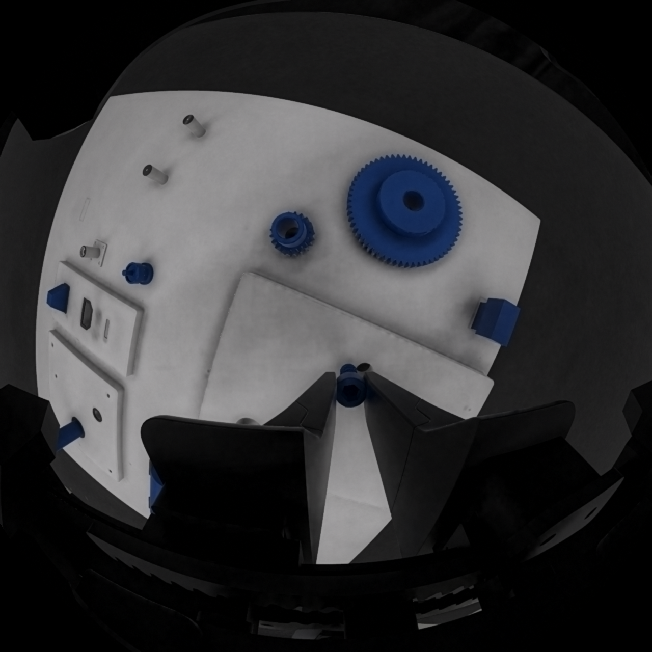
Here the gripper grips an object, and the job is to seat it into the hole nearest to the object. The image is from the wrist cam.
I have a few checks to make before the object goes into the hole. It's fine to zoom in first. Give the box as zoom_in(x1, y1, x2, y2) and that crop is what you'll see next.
zoom_in(290, 330, 390, 430)
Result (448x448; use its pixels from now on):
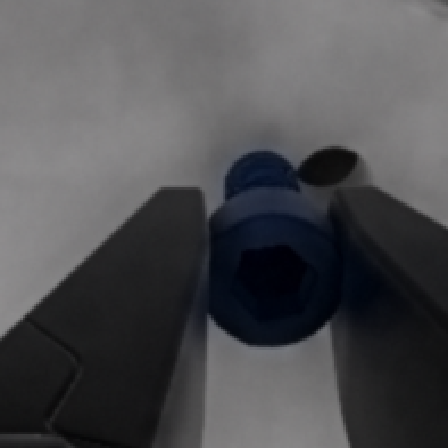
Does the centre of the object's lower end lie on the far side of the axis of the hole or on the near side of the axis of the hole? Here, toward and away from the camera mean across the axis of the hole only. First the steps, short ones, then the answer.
Leading end at (261, 185), hole at (333, 186)
Gap along the axis ≈ 2.8 mm
Pushed straight in, it lands at (260, 177)
Its miss has a component of 25.8 px to the near side
Scale that way ≈ 8.53 px/mm
Offset = 25.8 / 8.53 = 3.0 mm
=> near side
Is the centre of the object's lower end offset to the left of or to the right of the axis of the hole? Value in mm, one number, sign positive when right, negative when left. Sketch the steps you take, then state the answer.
Leading end at (261, 185), hole at (333, 186)
Gap along the axis ≈ 2.8 mm
Pushed straight in, it lands at (260, 177)
Its miss has a component of 69.6 px left
Scale that way ≈ 8.97 px/mm
Offset = 69.6 / 8.97 = 7.8 mm
=> -7.8
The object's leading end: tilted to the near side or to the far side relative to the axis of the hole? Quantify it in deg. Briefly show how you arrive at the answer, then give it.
If it were straight, the object would be seen about 18° from end-on
It's seen about 18° from end-on
Its rear end leans 18 - 18 = 0°
=> 0 degrees
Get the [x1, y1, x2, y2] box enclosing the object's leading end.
[223, 149, 298, 220]
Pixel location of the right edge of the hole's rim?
(373, 177)
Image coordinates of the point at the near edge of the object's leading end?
(252, 149)
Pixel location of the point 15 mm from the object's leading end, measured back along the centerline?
(267, 231)
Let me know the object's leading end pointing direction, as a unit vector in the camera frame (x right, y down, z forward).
[0.04, -0.13, 0.99]
